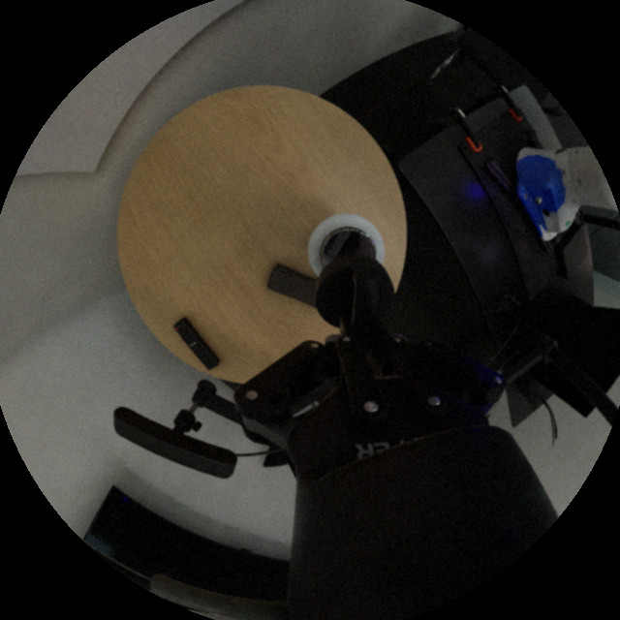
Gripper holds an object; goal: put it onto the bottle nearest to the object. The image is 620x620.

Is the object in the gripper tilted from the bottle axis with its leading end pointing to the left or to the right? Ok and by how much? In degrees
left, 2°
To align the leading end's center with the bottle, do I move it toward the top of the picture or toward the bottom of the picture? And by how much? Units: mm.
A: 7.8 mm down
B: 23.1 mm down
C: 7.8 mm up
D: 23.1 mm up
D
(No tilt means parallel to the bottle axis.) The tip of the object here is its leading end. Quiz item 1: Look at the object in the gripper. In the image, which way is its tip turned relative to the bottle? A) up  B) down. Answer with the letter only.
A
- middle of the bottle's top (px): (349,257)
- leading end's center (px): (353,287)
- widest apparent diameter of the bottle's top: 56 px
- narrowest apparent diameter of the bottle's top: 55 px
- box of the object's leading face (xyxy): [316, 253, 389, 315]
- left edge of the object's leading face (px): (315,287)
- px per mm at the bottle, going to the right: 1.0
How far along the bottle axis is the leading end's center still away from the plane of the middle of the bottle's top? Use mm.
Hard to tell when looking along the axis: about 12 to 36 mm. A side view would help.
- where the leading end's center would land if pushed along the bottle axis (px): (350,279)
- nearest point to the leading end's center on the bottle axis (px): (352,262)
